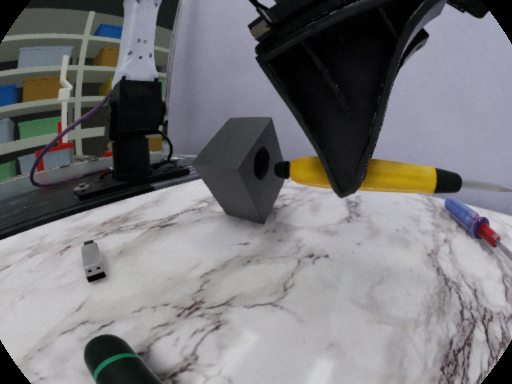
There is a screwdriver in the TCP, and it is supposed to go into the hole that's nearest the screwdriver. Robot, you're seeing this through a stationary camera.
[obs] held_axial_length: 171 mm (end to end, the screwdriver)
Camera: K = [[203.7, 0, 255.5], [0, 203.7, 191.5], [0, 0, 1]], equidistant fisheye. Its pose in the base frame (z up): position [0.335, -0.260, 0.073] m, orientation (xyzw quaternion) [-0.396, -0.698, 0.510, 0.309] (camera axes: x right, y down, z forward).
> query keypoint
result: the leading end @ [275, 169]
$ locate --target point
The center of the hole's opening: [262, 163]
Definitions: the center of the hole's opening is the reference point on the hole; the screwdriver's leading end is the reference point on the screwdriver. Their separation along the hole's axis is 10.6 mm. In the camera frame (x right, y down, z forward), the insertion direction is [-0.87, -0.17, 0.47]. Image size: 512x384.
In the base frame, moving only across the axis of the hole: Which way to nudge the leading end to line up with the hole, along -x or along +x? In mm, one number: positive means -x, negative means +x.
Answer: -0.4
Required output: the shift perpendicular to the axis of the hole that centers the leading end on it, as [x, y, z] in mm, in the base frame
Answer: [0.4, 0.0, 3.2]
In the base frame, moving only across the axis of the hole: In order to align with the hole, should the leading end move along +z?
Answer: Yes
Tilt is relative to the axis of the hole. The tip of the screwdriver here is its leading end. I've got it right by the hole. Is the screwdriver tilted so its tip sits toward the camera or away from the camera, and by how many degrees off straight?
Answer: Tip away from the camera, 2°
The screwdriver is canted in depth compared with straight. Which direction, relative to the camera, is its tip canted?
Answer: Away from the camera
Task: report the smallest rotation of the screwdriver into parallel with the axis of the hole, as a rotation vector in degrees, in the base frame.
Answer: [-5, 0, 1]
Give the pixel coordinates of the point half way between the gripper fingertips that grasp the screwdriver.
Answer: [363, 176]
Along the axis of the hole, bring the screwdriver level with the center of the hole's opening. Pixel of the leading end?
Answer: [262, 167]
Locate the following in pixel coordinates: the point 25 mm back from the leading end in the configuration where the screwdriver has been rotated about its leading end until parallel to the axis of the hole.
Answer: [311, 174]
